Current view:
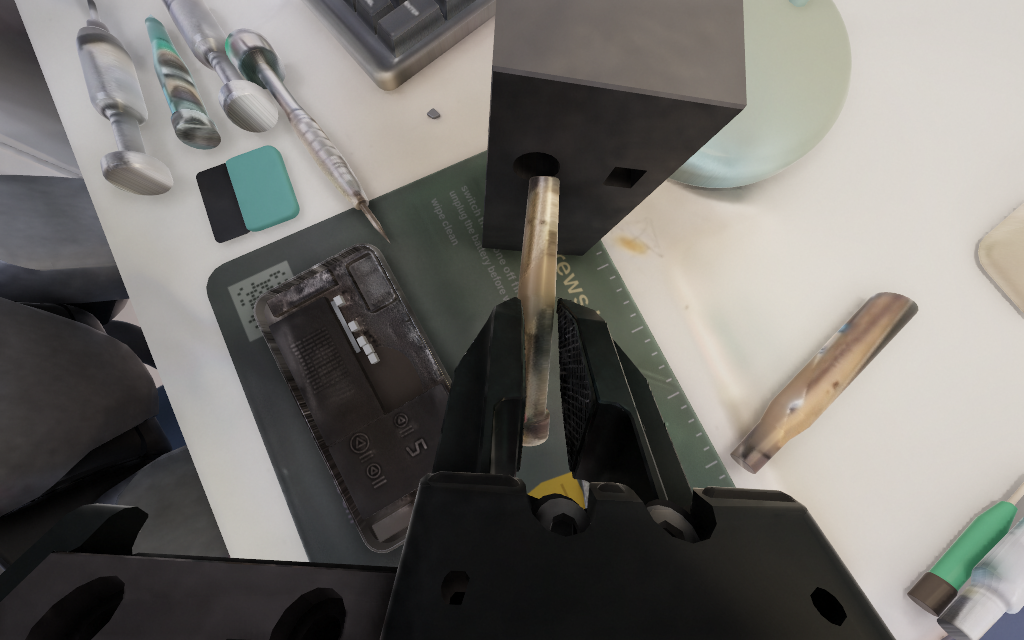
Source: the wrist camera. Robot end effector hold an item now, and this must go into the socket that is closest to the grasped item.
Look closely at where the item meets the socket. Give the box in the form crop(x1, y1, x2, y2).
crop(430, 100, 660, 330)
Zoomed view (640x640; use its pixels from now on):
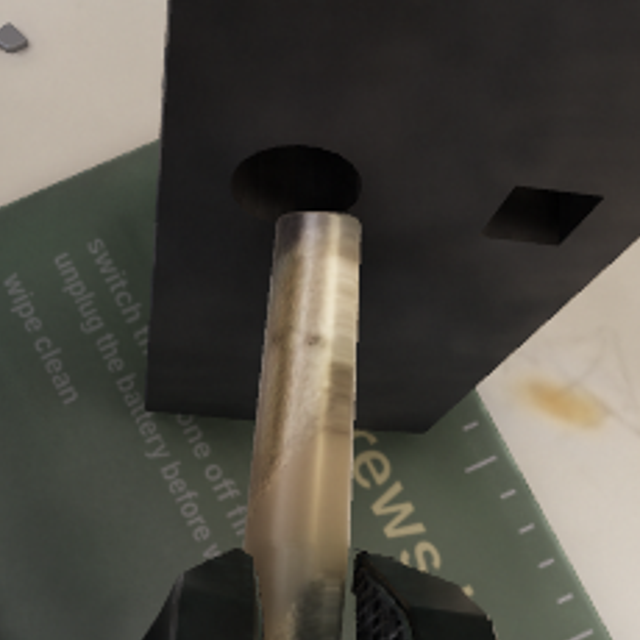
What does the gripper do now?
Swing the item's rear end 20° closer to the camera, pivoting on its leading end. Move the item 2.7 mm left and 1.6 mm closer to the camera. Then push it straight in.
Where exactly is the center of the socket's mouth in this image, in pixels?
(295, 188)
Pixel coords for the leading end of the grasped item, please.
(319, 219)
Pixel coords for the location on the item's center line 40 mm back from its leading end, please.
(293, 578)
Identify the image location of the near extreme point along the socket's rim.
(296, 144)
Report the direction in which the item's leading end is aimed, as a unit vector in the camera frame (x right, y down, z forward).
[0.05, -0.97, -0.24]
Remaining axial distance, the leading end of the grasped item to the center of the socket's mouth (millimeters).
2.6 mm
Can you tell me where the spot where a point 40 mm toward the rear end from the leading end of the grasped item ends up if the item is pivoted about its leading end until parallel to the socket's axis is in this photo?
(303, 582)
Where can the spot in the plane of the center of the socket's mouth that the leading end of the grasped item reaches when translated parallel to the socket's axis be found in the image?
(320, 197)
